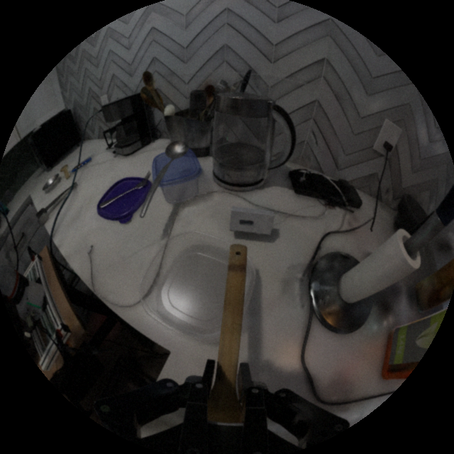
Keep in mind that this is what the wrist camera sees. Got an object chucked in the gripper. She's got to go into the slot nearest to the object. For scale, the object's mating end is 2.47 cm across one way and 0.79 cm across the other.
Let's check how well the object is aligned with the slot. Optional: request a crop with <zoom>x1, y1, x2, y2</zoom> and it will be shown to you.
<zoom>180, 200, 290, 310</zoom>
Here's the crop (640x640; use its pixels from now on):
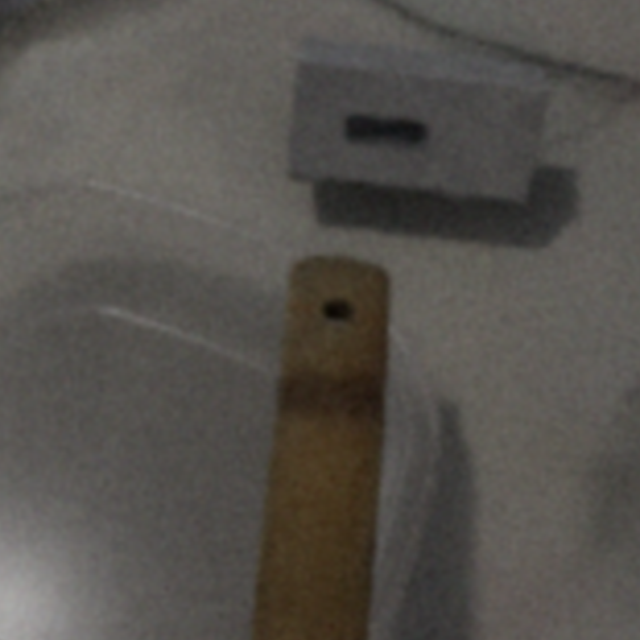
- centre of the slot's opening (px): (386, 133)
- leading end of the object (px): (340, 264)
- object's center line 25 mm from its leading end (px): (334, 340)
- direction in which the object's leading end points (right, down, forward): [0.11, -0.64, 0.76]
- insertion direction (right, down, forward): [0.10, -0.46, 0.88]
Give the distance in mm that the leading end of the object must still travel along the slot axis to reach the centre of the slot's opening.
Hard to tell at this size: probably 62 to 94 mm. A closer look would settle it.
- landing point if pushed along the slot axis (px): (350, 136)
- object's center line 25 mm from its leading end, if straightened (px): (335, 324)
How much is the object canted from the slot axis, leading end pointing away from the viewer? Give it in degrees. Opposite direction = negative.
-12
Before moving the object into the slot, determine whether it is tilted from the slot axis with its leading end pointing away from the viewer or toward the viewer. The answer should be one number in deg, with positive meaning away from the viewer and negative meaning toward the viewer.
-12
